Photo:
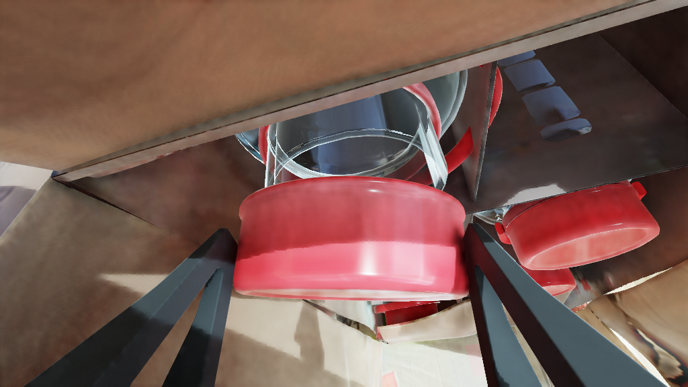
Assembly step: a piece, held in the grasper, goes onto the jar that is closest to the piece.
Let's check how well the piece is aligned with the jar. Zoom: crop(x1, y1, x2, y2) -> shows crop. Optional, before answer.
crop(190, 67, 510, 387)
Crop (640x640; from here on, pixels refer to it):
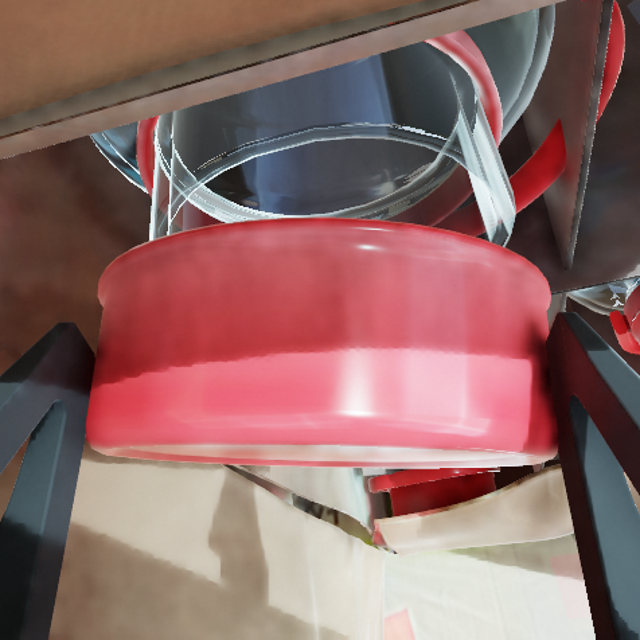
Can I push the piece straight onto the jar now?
No. Swing the piece's rear end 7.0° right and 10.4° closer to the camera, pivoting on its leading end. Move the piece 4.7 mm right. Then push it straight on.
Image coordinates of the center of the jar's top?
(333, 258)
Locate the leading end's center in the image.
(321, 308)
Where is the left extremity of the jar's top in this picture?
(156, 280)
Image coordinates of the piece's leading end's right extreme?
(539, 308)
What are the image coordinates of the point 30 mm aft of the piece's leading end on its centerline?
(320, 429)
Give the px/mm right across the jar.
3.6
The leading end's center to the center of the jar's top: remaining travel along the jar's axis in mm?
15.3 mm
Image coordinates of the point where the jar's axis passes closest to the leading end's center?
(339, 308)
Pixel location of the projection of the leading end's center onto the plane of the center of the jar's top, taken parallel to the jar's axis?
(316, 258)
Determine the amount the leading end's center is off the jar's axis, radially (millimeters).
4.8 mm
